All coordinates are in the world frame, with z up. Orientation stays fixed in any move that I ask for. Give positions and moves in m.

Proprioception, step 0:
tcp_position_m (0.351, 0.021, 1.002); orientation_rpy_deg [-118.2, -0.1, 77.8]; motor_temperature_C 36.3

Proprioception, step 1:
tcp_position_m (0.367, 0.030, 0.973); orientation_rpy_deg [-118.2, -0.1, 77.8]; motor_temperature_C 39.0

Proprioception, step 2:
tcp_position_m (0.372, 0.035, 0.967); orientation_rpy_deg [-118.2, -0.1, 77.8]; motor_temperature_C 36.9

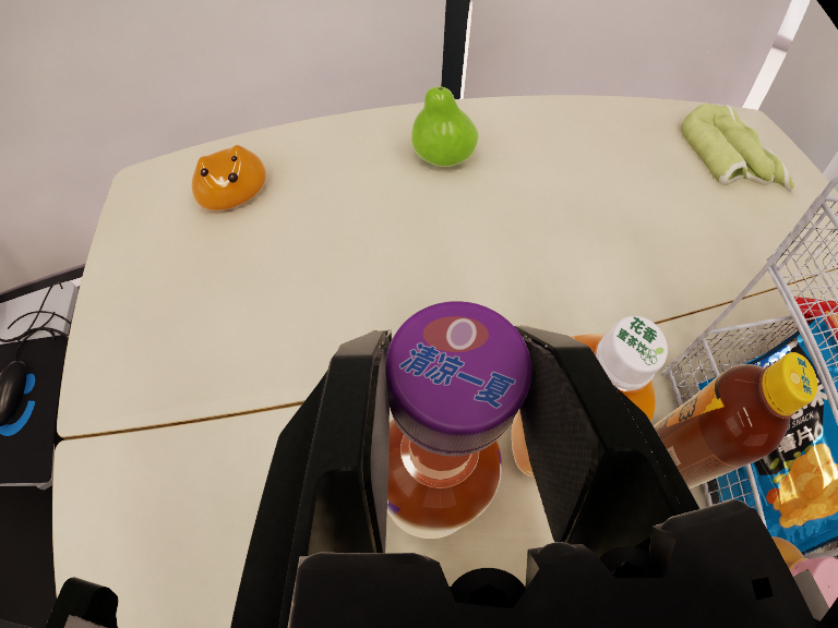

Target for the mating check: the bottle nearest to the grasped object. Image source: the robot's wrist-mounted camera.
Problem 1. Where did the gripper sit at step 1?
(0.367, 0.030, 0.973)
